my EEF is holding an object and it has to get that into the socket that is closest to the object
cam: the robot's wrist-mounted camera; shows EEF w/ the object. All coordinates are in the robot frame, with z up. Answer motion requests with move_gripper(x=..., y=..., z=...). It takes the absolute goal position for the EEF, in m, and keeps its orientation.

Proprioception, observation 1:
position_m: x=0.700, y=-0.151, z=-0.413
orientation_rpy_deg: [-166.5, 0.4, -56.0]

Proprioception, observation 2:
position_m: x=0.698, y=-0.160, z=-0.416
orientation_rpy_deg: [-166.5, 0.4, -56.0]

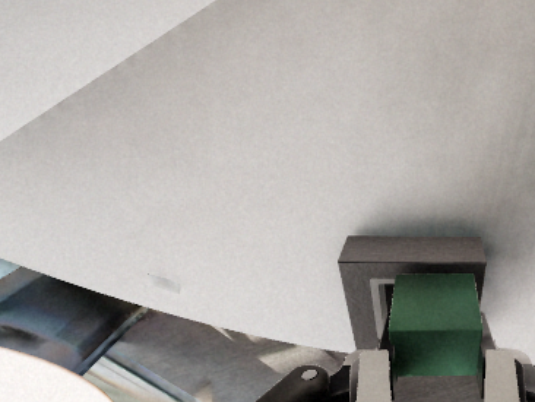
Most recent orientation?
[-166.5, 0.4, -56.0]
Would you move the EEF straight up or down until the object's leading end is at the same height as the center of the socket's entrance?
move_gripper(x=0.698, y=-0.160, z=-0.417)
